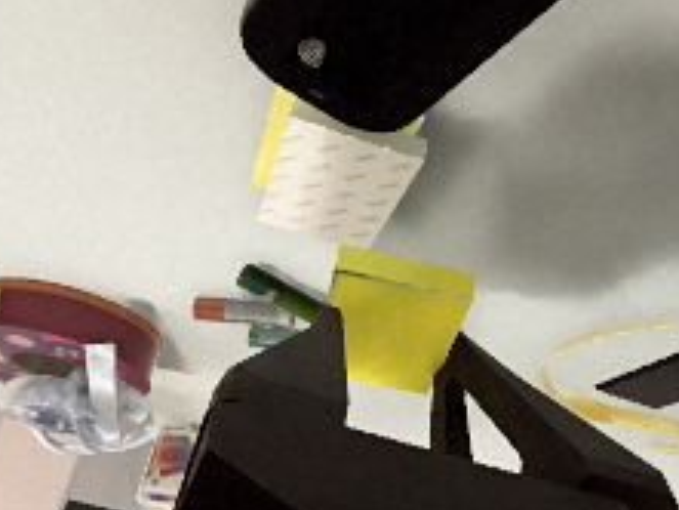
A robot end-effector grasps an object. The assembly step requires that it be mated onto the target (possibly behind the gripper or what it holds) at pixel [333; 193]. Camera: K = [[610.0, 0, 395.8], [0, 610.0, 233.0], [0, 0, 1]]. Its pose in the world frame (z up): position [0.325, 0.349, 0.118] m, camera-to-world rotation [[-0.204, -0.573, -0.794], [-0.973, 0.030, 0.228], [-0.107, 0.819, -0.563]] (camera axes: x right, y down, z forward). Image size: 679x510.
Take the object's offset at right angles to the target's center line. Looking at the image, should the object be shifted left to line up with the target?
Yes
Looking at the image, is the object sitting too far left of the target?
No
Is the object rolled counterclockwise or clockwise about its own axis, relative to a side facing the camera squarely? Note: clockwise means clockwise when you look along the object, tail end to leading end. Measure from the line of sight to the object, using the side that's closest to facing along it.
clockwise
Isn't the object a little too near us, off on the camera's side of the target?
No
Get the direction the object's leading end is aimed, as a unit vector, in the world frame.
[-0.19, 0.05, -0.98]
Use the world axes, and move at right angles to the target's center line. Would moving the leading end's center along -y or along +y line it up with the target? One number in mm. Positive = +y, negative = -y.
+15
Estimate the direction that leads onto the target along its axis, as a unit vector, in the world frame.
[0.00, 0.00, -1.00]
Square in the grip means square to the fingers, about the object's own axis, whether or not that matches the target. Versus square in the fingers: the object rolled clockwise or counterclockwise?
counterclockwise
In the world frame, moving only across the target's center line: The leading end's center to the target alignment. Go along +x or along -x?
+x
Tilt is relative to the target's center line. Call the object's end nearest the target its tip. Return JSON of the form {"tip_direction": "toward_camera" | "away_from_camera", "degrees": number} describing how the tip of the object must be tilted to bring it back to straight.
{"tip_direction": "toward_camera", "degrees": 11}
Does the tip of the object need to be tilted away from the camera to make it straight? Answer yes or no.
no
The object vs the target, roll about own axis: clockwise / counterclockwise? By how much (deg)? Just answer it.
counterclockwise, 9°
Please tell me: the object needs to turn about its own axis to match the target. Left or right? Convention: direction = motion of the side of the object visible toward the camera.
right
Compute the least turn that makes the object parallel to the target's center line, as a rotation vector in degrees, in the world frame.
[-3, -11, 0]
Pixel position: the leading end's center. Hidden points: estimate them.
(389, 314)
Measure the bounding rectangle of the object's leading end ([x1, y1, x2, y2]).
[317, 243, 475, 371]
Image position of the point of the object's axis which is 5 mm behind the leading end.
(387, 328)
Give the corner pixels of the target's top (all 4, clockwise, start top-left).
(288, 115), (423, 159), (366, 252), (257, 221)
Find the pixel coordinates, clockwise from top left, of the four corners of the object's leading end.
(339, 243), (475, 273), (429, 371), (317, 348)
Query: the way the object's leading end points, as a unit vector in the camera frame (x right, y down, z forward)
[0.10, -0.69, 0.71]
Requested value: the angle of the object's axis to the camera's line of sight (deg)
52°
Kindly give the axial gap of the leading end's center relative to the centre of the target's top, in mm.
27 mm
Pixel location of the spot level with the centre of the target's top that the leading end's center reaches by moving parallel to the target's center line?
(398, 236)
